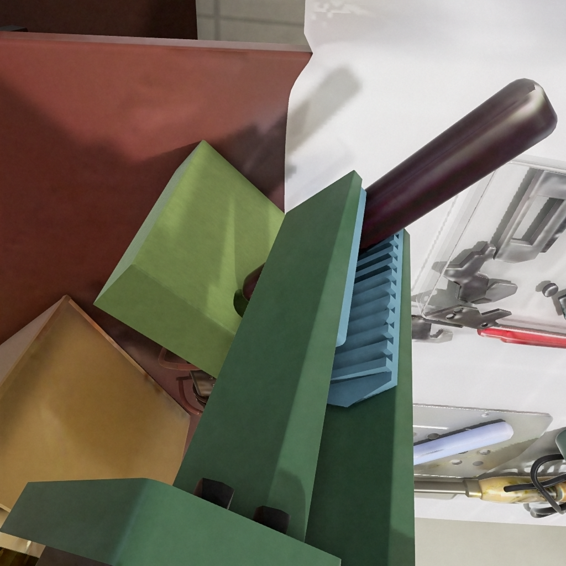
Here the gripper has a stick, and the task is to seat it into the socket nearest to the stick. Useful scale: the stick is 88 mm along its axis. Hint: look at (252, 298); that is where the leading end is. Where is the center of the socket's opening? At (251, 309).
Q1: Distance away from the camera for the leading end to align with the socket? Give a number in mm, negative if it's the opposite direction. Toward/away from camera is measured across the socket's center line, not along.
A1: -3.6
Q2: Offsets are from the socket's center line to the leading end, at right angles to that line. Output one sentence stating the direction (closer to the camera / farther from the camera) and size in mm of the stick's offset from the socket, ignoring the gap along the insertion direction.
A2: The stick is 3.6 mm farther from the camera.
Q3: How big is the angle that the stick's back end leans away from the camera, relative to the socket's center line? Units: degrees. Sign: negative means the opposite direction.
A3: -1
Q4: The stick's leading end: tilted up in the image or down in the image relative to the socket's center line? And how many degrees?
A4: up, 2°
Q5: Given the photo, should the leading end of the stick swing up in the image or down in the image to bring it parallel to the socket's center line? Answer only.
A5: down
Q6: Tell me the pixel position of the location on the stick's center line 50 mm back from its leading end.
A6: (389, 204)
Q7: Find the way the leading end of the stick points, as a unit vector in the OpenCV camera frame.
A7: [-0.73, 0.49, 0.48]
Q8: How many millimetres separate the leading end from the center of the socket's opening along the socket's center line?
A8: 0.6 mm
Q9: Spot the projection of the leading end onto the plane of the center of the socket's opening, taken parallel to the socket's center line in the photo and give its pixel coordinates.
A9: (251, 299)
